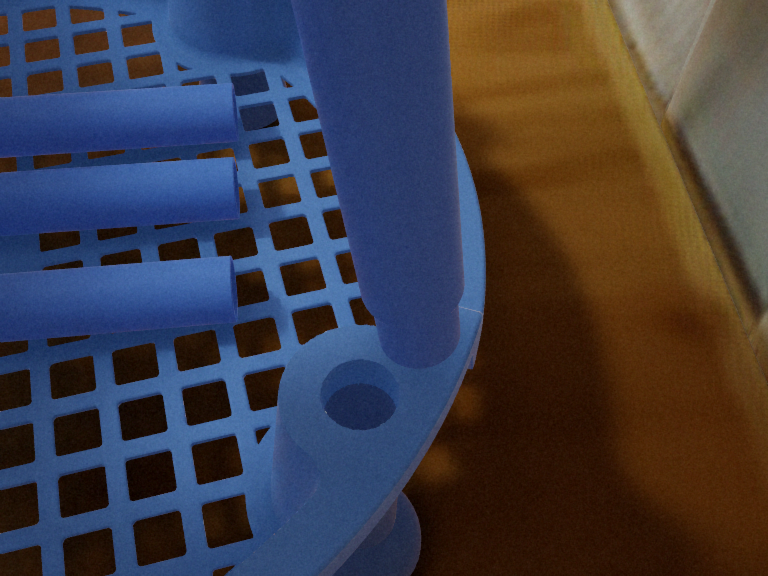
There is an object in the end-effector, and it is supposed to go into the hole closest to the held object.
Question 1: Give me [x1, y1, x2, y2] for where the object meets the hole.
[200, 70, 630, 500]
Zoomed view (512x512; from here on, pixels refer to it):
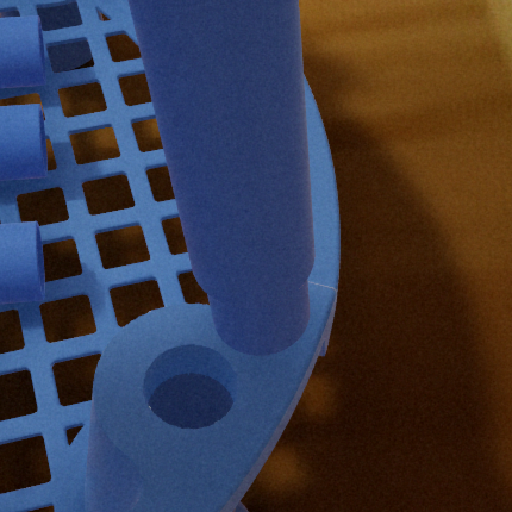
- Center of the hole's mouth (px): [191, 385]
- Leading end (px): [261, 315]
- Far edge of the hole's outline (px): [194, 344]
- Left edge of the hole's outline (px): [144, 382]
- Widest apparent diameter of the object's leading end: 97 px
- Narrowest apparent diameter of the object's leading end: 83 px
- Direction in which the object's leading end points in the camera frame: [0.11, 0.55, 0.83]
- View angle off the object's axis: 31°
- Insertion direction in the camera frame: [-0.02, 0.57, 0.82]
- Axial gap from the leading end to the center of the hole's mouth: 21.5 mm
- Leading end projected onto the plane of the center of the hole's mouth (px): [255, 371]
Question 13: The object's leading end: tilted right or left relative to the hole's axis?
Right
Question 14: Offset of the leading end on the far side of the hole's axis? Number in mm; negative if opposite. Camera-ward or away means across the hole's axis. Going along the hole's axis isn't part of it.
4.0
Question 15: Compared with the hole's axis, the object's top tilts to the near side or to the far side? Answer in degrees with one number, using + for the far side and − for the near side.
-1
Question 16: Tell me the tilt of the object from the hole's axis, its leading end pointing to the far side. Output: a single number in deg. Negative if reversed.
1
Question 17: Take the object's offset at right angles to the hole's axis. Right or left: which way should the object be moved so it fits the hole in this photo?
left
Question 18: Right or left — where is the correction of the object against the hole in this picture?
Left
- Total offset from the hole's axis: 13.4 mm
